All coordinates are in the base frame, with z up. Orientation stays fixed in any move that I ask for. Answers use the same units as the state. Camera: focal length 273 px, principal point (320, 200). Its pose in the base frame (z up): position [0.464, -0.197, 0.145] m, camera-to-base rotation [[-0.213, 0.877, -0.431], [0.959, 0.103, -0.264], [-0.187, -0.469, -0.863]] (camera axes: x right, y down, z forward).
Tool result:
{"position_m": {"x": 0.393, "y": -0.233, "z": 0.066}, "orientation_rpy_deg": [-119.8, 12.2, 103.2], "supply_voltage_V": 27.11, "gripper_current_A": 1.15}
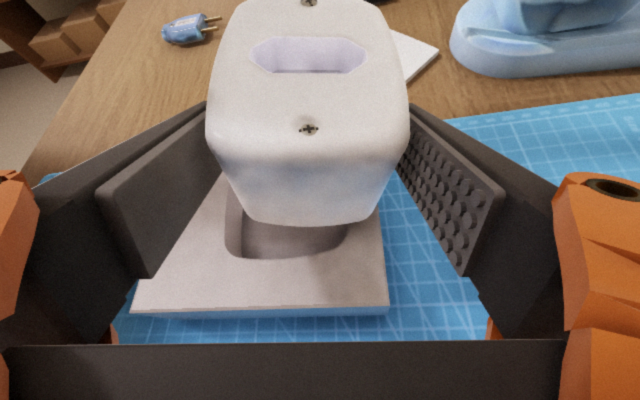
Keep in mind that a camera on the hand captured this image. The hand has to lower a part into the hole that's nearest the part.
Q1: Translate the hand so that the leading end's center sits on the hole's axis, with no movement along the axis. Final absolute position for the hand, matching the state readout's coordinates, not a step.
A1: {"x": 0.403, "y": -0.245, "z": 0.066}
